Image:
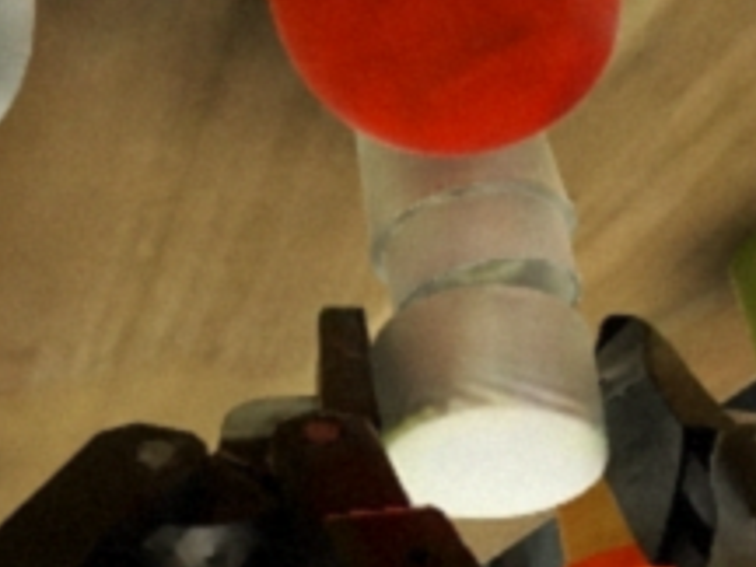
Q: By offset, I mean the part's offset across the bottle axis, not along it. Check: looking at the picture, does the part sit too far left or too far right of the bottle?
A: Too far left

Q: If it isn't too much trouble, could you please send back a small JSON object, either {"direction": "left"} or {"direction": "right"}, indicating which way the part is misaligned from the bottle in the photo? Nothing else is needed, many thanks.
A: {"direction": "left"}

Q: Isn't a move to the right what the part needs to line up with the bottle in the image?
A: Yes

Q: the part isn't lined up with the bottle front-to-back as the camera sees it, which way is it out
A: forward, toward the camera

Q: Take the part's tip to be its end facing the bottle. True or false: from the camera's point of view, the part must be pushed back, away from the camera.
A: True

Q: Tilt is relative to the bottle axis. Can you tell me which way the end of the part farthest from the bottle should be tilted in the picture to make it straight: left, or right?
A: Right

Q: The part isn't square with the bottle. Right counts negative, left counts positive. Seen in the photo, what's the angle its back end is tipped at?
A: 5°

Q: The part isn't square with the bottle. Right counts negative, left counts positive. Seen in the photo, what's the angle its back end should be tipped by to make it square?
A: -5°

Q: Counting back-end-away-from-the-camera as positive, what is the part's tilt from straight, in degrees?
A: -9 degrees

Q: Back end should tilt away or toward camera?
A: away
